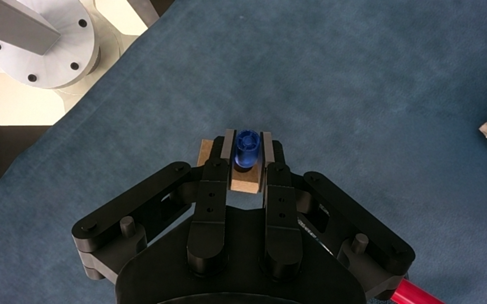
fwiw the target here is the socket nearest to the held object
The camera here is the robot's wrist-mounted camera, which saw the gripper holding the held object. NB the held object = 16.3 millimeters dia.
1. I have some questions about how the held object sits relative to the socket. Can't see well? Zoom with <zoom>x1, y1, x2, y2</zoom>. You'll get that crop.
<zoom>190, 110, 290, 210</zoom>
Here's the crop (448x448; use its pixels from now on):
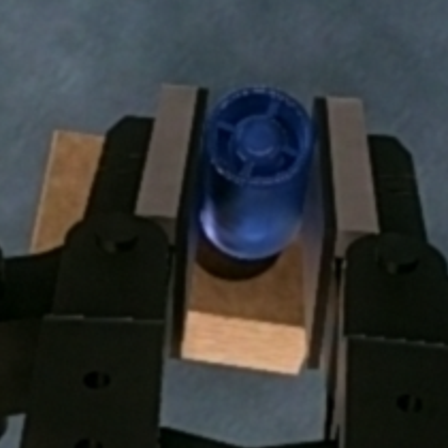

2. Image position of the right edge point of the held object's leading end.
(302, 216)

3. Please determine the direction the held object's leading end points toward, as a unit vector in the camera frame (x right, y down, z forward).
[-0.03, 0.36, 0.93]

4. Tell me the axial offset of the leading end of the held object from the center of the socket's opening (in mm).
17 mm

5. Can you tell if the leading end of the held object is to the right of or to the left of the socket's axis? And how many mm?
right, 2 mm

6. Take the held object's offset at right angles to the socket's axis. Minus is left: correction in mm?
-2 mm

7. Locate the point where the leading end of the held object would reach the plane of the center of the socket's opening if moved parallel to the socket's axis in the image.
(247, 241)

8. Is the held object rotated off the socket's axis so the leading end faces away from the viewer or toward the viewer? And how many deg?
toward, 2°

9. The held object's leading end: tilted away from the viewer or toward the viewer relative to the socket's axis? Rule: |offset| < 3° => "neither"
neither

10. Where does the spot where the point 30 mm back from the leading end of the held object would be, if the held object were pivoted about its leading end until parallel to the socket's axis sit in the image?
(260, 142)

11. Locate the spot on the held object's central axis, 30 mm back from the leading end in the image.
(259, 135)

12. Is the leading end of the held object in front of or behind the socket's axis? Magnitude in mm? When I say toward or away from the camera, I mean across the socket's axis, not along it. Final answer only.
in front, 1 mm

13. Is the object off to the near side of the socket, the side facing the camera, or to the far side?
near

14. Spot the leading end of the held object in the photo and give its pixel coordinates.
(251, 210)

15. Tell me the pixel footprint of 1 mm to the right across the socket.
5.8

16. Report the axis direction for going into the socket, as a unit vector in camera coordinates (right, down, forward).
[-0.03, 0.33, 0.94]

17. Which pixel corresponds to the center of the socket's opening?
(235, 232)

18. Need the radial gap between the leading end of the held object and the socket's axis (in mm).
3 mm
